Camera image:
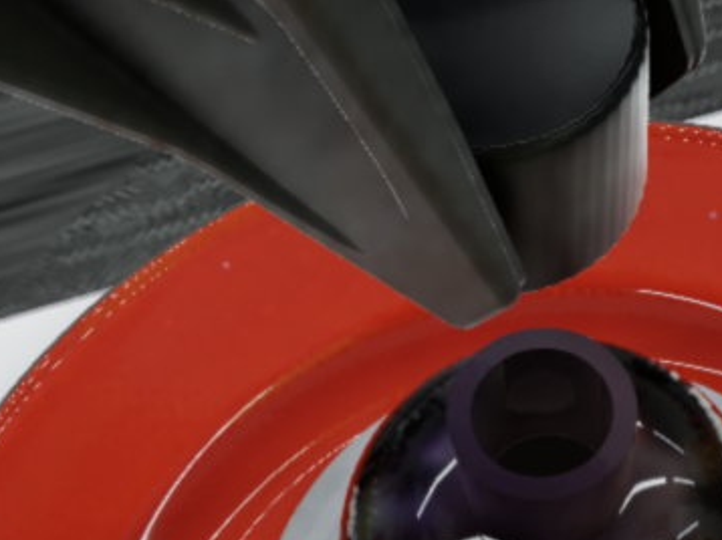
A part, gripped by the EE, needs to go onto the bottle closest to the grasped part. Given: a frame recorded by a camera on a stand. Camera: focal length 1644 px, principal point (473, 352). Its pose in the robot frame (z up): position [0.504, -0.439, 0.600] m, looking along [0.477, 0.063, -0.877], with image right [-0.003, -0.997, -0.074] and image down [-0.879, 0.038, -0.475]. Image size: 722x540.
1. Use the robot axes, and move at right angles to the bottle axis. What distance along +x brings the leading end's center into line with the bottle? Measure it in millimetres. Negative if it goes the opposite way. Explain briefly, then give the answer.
Move right ≈ 1.9 mm, along [0.07, -1.00, 0.00]
Move to the far side ≈ -2.0 mm, along [1.00, 0.07, 0.00]
x: 1.9 × 0.07 + -2.0 × 1.0 = -1.9 mm
Answer: -1.9
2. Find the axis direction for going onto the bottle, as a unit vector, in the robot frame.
[0.00, 0.00, -1.00]
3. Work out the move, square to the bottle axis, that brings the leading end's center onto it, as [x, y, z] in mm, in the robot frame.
[-1.9, -2.1, 0.0]
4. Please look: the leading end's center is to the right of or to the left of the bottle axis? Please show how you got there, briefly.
Leading end at (499, 172), bottle at (541, 411)
Gap along the axis ≈ 45.6 mm
Pushed straight on, it lands at (523, 397)
Its miss has a component of 16.7 px left
Scale that way ≈ 8.65 px/mm
Offset = 16.7 / 8.65 = 1.9 mm
Answer: Left
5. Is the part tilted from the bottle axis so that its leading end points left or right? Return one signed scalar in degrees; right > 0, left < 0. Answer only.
-1
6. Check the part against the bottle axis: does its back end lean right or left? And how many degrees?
1° right
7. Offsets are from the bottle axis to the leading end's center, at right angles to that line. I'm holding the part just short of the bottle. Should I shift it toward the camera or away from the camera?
I should shift it toward the camera.
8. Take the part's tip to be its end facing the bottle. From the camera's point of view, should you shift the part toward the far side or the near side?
The near side
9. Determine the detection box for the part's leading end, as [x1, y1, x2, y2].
[354, 57, 645, 298]
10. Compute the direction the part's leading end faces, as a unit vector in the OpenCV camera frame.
[0.06, 0.48, 0.87]
